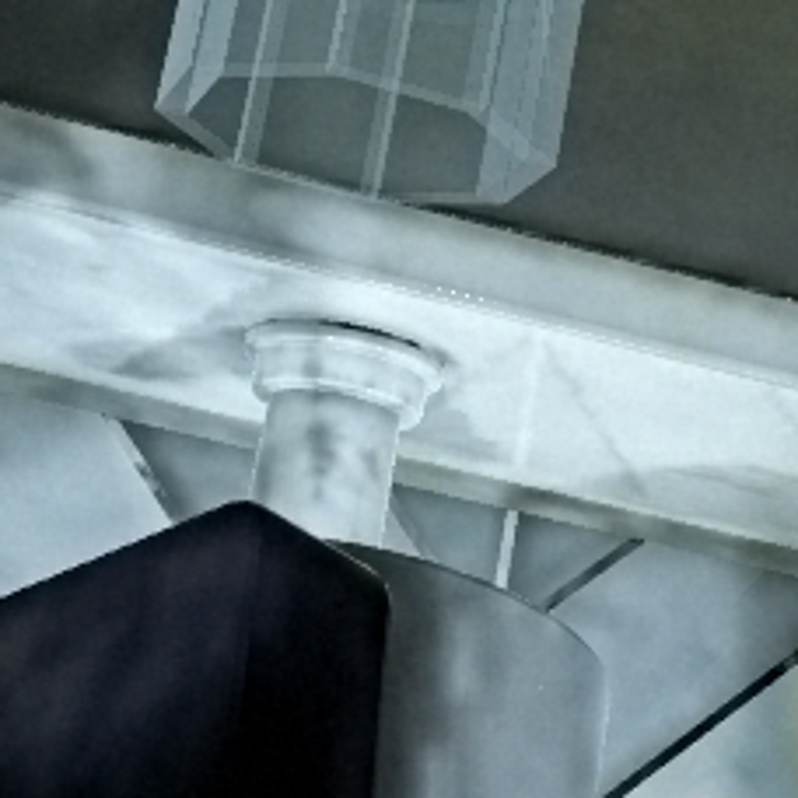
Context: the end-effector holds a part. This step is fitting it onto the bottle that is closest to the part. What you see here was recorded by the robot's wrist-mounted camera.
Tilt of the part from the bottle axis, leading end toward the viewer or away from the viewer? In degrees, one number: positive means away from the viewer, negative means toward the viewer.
12.0
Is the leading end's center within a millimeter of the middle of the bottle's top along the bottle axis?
No
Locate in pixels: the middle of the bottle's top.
(353, 139)
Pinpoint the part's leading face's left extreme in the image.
(64, 597)
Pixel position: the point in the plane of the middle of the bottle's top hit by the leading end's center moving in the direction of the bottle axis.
(425, 155)
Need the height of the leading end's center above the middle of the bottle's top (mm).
22
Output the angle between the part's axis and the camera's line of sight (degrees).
68.7
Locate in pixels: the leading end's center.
(336, 649)
